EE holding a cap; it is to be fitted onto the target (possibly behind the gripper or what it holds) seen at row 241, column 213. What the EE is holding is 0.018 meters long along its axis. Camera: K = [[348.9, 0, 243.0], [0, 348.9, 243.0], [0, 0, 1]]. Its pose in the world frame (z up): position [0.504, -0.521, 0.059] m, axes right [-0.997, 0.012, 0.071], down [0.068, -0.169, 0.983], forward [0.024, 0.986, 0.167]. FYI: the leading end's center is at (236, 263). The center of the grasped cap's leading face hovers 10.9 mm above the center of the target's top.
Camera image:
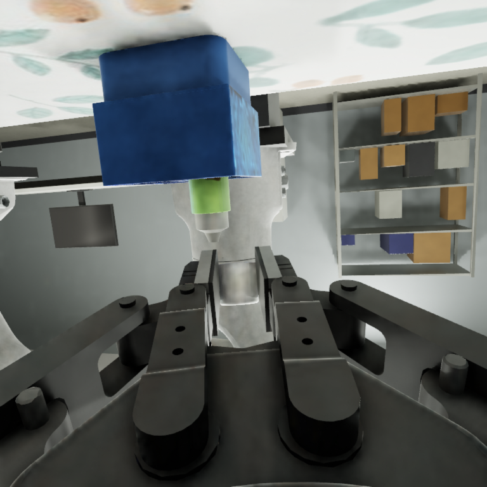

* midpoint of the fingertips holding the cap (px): (237, 274)
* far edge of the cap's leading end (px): (236, 265)
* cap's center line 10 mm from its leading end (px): (238, 285)
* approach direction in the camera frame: [-0.07, -0.98, -0.17]
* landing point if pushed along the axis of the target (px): (234, 240)
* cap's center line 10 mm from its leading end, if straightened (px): (238, 284)
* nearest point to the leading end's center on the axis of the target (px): (215, 264)
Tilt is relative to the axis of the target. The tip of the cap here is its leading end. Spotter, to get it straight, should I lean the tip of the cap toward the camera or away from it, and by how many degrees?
Toward the camera, 16°
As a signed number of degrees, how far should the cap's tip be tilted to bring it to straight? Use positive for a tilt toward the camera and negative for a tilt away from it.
+16°
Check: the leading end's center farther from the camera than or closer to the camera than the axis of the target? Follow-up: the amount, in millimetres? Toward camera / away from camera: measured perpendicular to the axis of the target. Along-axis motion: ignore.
Unclear from this view: somewhere between 11.0 mm closer and 1.0 mm farther. A closer look or another angle would help.
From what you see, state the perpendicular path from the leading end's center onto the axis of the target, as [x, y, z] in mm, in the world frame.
[9.9, 1.7, 0.0]
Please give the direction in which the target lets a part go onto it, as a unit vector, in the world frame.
[0.00, 0.00, -1.00]
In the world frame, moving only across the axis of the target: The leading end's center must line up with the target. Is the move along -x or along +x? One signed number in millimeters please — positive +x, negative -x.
9.9
